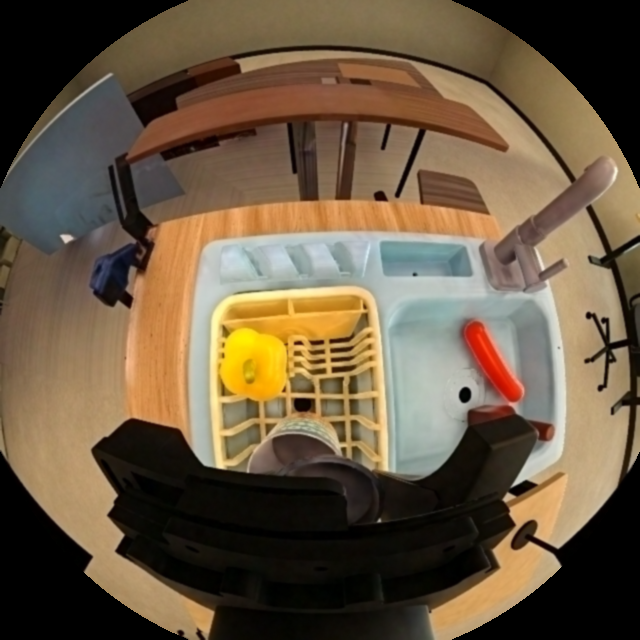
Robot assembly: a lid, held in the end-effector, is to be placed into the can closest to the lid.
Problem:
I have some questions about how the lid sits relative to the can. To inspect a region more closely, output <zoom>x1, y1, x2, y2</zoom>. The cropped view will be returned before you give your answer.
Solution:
<zoom>190, 380, 450, 640</zoom>
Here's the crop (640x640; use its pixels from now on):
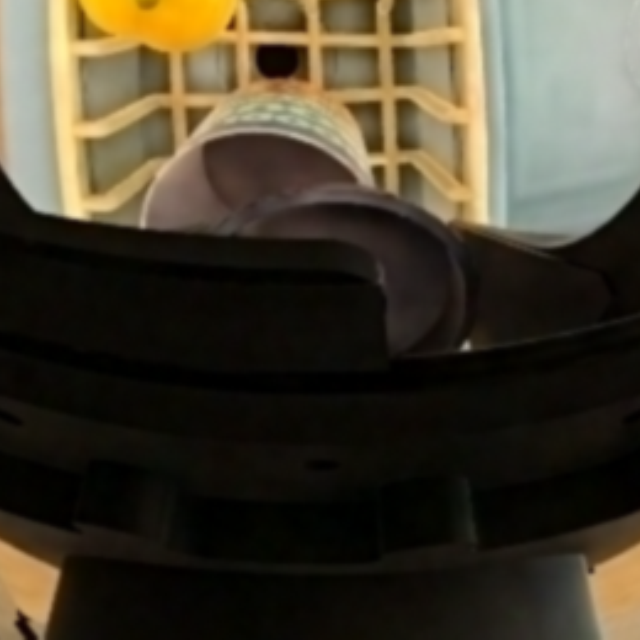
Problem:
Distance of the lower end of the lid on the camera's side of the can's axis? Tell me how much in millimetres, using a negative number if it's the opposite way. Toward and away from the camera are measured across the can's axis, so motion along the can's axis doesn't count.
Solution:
-7
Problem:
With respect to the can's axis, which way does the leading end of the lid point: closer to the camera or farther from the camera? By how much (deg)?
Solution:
5° closer
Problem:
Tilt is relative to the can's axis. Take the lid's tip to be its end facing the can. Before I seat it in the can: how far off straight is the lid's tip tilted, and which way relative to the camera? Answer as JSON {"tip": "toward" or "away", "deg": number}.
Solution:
{"tip": "toward", "deg": 5}
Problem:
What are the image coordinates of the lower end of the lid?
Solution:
(330, 286)
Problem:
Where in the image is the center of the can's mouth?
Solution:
(261, 240)
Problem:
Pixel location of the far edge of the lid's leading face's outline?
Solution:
(320, 371)
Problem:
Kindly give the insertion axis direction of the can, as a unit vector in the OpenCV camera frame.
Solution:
[0.00, 0.23, 0.97]
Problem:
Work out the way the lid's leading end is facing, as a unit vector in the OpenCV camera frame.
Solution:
[0.00, 0.14, 0.99]
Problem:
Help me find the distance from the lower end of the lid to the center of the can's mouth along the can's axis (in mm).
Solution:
10
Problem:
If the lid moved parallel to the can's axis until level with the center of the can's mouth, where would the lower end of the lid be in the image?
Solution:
(329, 268)
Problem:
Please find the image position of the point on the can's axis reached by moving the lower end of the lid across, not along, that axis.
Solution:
(257, 257)
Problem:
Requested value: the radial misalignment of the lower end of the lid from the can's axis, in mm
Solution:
19
